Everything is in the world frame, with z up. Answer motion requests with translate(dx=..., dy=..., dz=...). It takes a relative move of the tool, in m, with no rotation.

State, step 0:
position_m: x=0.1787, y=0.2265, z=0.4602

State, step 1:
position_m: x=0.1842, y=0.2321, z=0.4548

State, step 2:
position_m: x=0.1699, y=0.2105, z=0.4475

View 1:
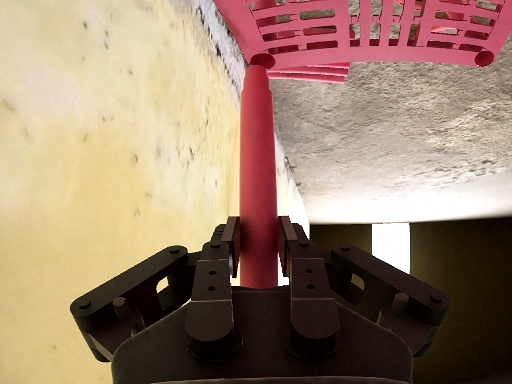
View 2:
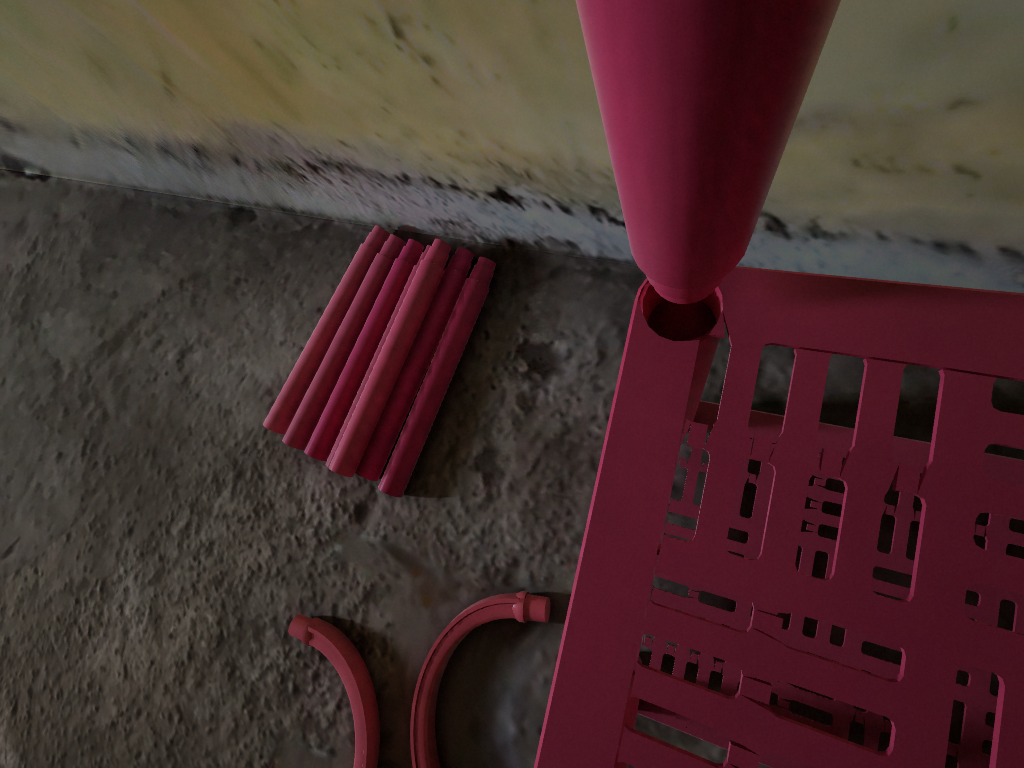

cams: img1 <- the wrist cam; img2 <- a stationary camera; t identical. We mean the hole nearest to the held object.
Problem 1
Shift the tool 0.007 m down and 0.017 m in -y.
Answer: translate(dx=0.0000, dy=-0.0170, dz=-0.0070)
